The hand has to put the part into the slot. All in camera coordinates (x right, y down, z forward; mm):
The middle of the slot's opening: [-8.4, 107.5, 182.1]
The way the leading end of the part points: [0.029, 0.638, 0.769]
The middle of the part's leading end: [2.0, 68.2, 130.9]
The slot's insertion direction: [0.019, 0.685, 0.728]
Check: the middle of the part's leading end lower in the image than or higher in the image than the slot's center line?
Lower
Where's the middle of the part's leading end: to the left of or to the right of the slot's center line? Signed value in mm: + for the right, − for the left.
12
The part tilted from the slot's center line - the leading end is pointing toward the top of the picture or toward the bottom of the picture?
Up
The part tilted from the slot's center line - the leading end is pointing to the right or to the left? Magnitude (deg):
Right, 1°
